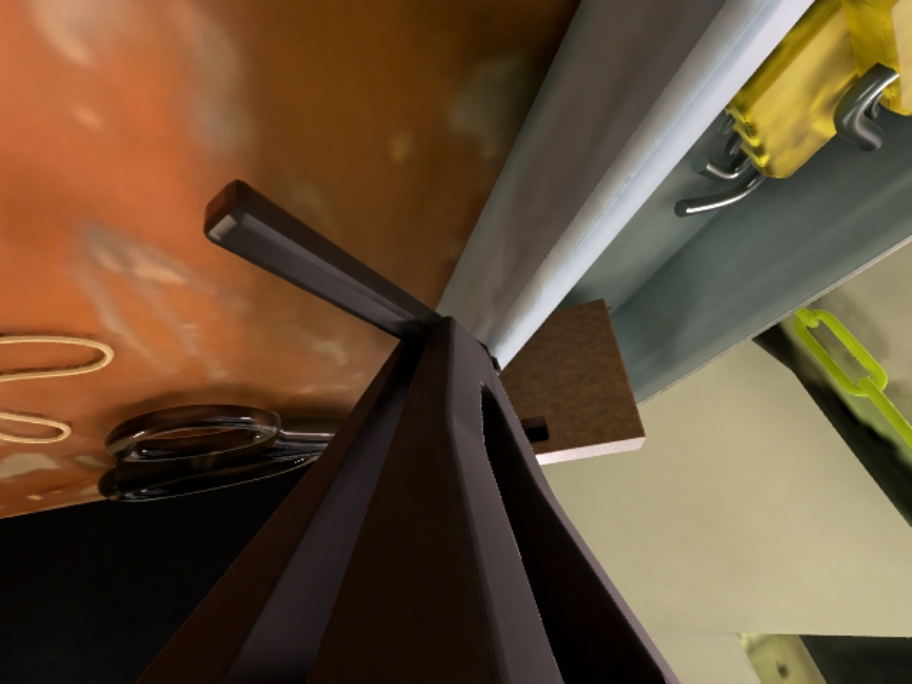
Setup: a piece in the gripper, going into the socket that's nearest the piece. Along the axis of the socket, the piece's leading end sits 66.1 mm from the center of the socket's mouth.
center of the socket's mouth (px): x=530, y=430
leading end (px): x=479, y=369
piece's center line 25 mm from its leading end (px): x=421, y=336
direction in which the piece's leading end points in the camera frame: [0.51, 0.31, 0.80]
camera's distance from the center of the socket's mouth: 16.4 cm
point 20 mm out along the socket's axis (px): x=520, y=420
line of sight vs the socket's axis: 13.1 degrees
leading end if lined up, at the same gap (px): x=484, y=386
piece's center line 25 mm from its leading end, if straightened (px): x=444, y=331
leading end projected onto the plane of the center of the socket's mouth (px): x=527, y=418
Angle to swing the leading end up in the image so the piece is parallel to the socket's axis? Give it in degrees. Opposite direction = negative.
-0.2
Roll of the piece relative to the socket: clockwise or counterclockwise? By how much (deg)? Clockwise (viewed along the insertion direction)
11.9 degrees counterclockwise
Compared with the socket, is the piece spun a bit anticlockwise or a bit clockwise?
anticlockwise
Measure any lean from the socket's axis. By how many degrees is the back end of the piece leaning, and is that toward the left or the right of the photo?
11.6°, toward the left.
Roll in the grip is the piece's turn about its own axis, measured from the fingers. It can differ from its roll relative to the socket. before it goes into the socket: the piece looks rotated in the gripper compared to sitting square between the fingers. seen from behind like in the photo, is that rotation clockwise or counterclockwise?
counterclockwise
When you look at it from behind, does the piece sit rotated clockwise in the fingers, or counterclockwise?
counterclockwise
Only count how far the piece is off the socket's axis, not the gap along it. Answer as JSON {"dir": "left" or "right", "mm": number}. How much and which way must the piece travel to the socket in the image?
{"dir": "right", "mm": 1}
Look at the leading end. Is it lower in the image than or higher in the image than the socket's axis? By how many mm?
4 mm higher
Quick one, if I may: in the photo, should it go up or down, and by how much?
Down, 4 mm
